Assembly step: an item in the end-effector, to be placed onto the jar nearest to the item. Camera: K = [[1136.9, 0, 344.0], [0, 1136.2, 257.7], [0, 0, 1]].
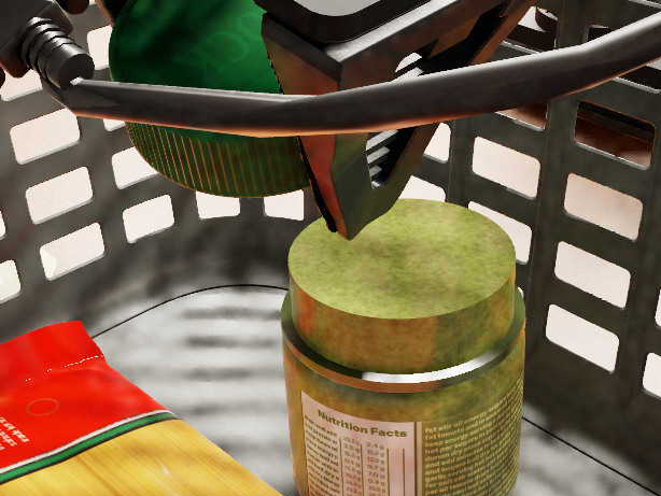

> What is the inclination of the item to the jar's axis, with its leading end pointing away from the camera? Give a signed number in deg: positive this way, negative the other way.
21.2
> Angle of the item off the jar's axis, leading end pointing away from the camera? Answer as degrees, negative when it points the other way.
21.2
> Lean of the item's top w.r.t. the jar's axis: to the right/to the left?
Left
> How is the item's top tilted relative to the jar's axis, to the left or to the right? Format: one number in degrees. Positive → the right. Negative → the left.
-3.5
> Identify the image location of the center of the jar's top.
(401, 253)
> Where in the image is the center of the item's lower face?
(262, 91)
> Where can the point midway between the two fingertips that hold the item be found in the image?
(262, 147)
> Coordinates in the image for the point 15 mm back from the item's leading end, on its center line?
(253, 45)
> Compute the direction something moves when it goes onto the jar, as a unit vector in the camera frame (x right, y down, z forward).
[0.04, 0.85, 0.53]
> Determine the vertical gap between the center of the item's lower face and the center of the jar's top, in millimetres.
47.2
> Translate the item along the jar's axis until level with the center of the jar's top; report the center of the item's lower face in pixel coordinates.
(276, 256)
